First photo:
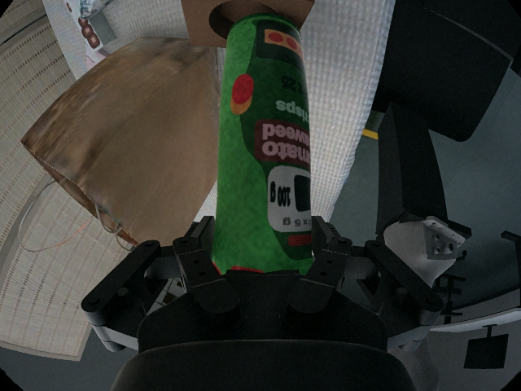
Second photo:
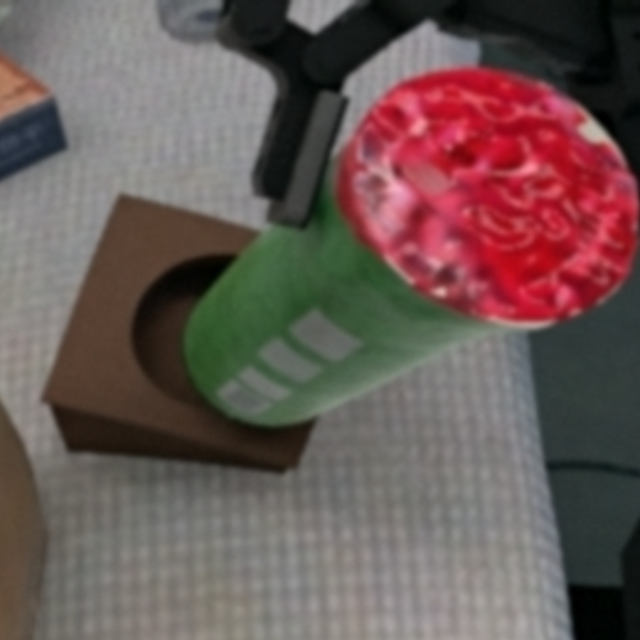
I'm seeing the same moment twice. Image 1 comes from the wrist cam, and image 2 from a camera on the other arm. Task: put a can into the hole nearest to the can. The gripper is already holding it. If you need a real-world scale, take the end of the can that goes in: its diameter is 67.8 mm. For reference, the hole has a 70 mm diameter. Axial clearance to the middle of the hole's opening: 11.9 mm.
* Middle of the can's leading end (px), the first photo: (264, 39)
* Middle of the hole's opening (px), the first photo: (245, 24)
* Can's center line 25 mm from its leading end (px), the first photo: (264, 57)
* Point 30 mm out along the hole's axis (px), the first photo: (240, 48)
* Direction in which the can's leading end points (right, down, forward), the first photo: [0.01, -0.99, 0.11]
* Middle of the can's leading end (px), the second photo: (268, 350)
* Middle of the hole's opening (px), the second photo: (220, 331)
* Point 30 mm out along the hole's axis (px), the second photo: (226, 324)
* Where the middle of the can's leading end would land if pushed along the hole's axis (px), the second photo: (264, 352)
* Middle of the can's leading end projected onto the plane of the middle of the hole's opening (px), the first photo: (265, 30)

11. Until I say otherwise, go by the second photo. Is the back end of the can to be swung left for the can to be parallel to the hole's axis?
Yes

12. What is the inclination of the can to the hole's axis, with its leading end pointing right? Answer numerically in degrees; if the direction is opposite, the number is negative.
-8

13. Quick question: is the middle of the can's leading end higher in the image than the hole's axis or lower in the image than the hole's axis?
Lower

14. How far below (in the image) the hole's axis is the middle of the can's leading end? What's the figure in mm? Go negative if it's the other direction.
10

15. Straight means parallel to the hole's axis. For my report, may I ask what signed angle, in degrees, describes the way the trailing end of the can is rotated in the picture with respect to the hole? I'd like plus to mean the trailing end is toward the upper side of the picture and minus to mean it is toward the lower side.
+7°

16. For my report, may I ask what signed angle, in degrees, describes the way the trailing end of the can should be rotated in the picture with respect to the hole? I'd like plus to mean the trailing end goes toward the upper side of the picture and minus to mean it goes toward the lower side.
-7°

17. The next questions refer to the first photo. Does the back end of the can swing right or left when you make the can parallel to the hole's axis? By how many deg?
5 degrees left

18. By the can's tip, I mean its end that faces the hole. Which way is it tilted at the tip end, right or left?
left
